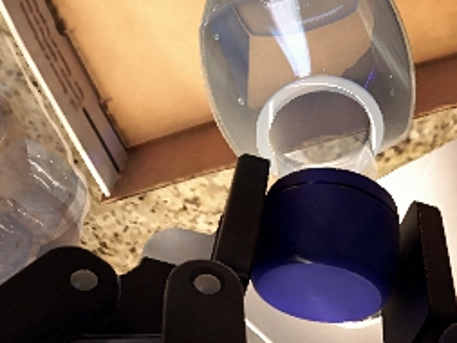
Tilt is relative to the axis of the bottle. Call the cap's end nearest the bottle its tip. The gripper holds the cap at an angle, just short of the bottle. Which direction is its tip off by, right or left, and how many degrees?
Right, 14 degrees
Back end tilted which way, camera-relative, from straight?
Away from the camera.
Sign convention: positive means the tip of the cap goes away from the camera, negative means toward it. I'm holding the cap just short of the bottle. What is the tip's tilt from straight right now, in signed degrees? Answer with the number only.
-13
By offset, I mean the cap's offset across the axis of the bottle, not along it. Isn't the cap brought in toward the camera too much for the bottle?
No
